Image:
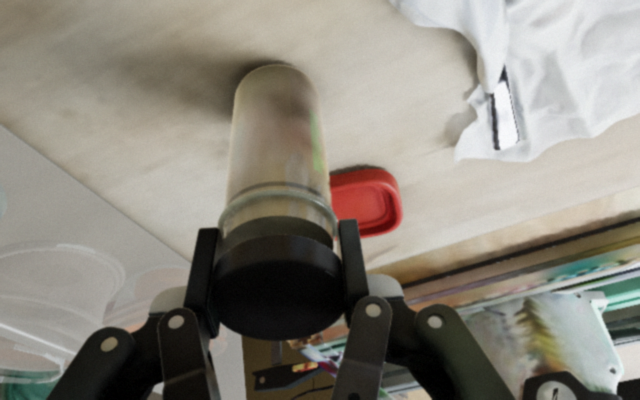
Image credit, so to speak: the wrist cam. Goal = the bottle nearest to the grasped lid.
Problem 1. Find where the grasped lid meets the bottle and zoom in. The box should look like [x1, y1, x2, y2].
[150, 140, 390, 380]
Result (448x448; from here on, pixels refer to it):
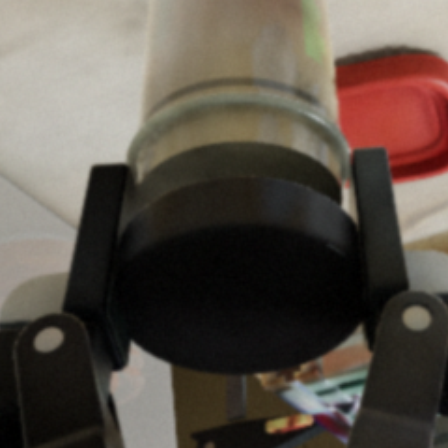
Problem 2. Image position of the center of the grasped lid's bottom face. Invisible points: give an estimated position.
(242, 260)
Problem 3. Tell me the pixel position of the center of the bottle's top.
(240, 205)
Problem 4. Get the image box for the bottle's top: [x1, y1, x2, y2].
[136, 141, 342, 258]
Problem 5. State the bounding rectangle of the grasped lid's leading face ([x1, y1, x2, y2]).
[117, 175, 364, 330]
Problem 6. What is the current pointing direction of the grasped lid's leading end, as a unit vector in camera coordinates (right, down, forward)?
[-0.06, -0.66, 0.75]
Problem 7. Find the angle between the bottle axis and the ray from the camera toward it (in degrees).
56 deg
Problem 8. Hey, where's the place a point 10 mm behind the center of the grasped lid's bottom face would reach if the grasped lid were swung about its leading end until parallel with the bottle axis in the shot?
(243, 305)
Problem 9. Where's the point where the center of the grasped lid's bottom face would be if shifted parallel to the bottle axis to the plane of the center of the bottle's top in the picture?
(242, 198)
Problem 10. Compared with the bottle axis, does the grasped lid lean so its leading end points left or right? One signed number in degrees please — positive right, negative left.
1
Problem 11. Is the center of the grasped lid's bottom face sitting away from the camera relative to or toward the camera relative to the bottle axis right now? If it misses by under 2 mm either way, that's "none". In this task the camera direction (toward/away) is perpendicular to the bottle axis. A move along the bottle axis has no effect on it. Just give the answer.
Toward
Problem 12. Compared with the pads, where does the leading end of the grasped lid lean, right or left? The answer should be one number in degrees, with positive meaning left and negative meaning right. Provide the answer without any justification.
0
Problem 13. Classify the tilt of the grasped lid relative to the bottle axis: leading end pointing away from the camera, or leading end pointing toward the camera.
Away
